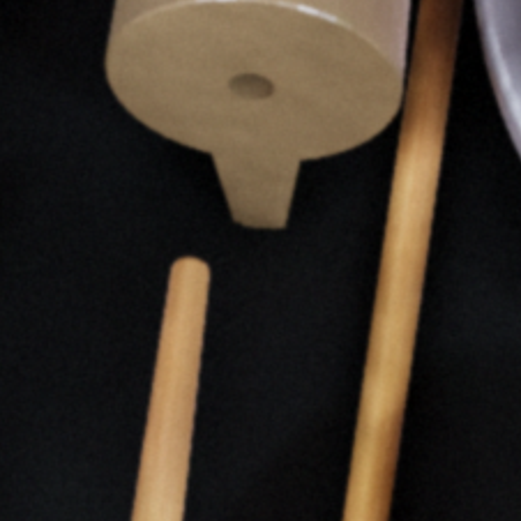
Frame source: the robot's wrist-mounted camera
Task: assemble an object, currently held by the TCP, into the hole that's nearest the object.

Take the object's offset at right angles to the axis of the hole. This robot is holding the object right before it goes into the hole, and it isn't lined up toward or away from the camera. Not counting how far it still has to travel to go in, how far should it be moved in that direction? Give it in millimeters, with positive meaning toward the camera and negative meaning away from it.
-2 mm
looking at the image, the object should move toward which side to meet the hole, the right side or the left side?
the right side
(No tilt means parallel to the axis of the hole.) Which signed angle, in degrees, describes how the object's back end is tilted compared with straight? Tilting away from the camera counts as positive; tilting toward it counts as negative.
-7°
